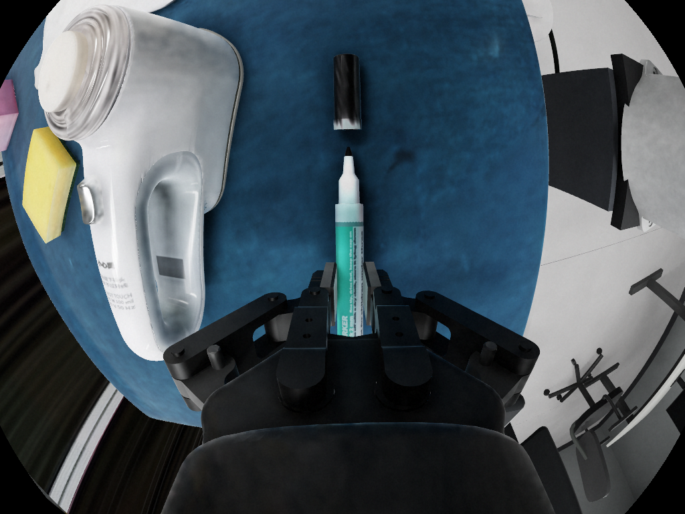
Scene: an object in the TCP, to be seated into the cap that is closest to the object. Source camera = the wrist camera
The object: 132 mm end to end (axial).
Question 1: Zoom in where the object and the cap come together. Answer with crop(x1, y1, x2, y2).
crop(290, 90, 390, 190)
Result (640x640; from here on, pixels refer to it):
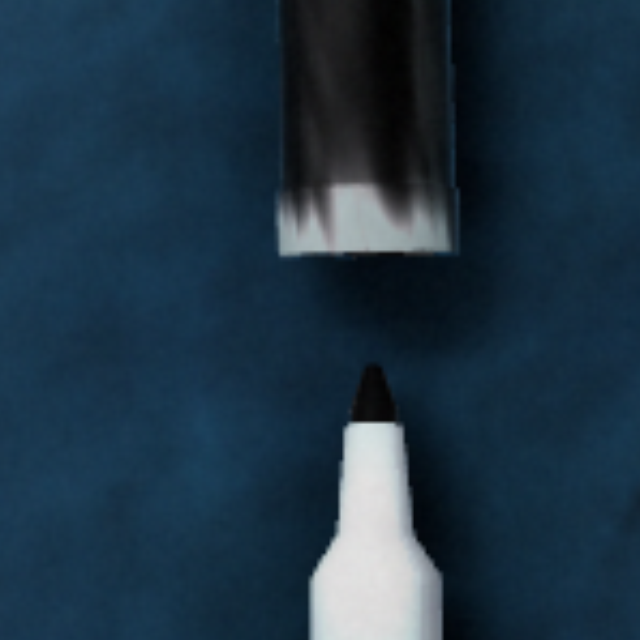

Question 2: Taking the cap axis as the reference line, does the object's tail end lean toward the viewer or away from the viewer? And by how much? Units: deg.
toward, 18°
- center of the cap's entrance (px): (368, 254)
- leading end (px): (373, 366)
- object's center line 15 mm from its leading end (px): (375, 523)
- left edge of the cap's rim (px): (298, 256)
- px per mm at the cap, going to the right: 11.3
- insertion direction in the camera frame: [-0.02, -0.89, -0.45]
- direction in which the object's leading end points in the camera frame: [-0.01, -0.99, -0.15]
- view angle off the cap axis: 89°
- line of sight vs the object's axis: 74°
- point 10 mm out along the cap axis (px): (370, 362)
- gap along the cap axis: 10.5 mm
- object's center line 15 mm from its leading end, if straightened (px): (375, 524)
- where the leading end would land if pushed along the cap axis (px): (370, 255)
